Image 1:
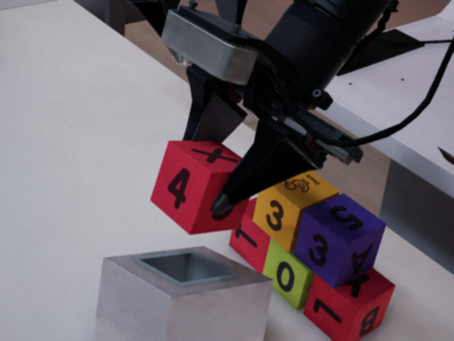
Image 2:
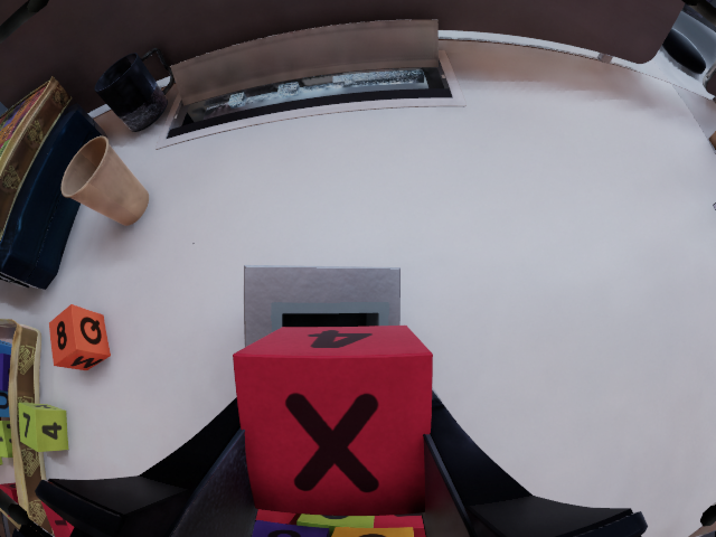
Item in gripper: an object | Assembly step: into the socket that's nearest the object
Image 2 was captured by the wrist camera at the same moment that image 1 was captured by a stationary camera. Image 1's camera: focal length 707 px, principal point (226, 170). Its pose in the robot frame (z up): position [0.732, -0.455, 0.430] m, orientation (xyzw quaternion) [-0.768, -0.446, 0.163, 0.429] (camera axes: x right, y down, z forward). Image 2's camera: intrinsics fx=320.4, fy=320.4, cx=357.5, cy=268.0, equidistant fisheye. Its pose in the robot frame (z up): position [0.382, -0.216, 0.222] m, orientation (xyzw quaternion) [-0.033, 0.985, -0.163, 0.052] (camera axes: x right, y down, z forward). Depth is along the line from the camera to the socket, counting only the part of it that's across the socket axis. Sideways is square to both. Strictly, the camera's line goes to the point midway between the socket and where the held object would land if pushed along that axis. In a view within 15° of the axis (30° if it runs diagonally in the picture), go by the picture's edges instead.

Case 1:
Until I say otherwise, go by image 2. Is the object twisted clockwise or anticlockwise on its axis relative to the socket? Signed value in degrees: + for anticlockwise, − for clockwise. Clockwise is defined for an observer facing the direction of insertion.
2
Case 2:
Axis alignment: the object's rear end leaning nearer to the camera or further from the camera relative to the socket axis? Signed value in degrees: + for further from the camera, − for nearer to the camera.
-7
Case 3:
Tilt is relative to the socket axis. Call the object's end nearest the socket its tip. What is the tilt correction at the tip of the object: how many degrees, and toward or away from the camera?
7° toward the camera
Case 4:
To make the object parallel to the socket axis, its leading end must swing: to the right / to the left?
left
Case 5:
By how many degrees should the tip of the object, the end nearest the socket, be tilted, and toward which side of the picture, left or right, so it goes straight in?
13° to the left
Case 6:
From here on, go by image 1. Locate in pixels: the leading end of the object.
(194, 214)
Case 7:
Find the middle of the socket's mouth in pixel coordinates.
(185, 266)
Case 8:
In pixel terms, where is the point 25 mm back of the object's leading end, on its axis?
(204, 185)
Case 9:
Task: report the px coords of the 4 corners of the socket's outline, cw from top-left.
(139, 259), (190, 253), (232, 274), (180, 282)
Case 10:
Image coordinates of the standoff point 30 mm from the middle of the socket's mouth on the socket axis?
(191, 229)
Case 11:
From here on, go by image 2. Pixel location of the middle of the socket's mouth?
(331, 361)
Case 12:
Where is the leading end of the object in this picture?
(345, 386)
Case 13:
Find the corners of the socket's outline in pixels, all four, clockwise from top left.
(282, 313), (378, 312), (377, 402), (285, 407)
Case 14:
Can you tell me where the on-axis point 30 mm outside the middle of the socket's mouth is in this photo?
(341, 377)
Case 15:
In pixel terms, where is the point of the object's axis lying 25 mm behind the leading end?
(340, 410)
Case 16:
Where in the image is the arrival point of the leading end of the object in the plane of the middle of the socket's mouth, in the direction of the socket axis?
(330, 361)
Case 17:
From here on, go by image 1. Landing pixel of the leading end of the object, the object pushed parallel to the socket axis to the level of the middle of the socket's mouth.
(186, 267)
